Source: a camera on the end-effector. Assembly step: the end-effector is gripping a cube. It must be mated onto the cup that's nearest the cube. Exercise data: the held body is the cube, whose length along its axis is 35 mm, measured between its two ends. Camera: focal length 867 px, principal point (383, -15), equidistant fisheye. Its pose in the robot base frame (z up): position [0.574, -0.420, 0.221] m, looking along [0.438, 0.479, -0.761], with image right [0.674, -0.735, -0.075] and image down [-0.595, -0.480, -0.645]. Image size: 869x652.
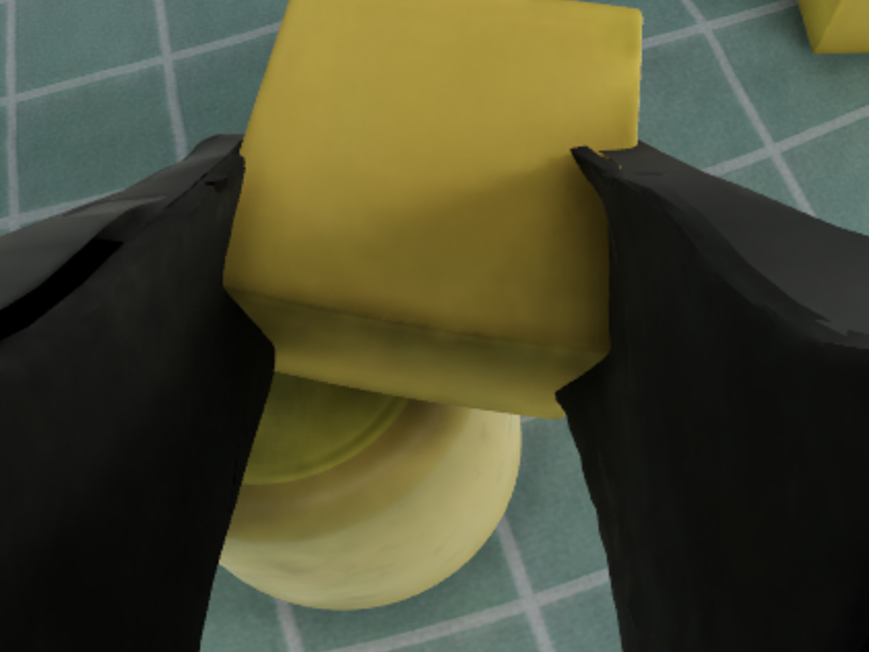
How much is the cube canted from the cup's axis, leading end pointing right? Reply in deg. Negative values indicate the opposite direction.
0
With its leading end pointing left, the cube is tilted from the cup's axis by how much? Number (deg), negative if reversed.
0
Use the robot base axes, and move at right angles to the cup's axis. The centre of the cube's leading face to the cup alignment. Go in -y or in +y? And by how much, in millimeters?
14 mm +y
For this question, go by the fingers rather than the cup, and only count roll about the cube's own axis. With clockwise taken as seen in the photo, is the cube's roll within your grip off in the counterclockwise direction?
No
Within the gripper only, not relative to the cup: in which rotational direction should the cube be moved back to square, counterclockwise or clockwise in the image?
Counterclockwise
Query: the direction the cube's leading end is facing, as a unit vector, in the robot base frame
[0.02, 0.04, -1.00]
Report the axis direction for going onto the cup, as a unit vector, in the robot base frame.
[0.00, 0.00, -1.00]
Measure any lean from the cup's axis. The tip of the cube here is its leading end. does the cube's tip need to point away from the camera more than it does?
no
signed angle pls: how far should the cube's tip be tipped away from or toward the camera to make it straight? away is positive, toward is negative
-3°
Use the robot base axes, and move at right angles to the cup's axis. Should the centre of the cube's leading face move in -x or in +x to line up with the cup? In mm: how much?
19 mm -x
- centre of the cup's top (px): (260, 316)
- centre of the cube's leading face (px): (440, 266)
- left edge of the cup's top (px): (63, 367)
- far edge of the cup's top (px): (215, 143)
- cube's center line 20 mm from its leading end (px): (440, 203)
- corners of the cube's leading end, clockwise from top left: (334, 126), (593, 163), (563, 422), (269, 371)
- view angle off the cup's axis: 22°
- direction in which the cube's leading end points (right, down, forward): [0.06, 0.61, 0.79]
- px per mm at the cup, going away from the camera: 7.3
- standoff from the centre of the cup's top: 4 mm
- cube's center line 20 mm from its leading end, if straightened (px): (437, 195)
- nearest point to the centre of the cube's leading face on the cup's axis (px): (254, 306)
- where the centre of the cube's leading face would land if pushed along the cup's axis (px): (441, 277)
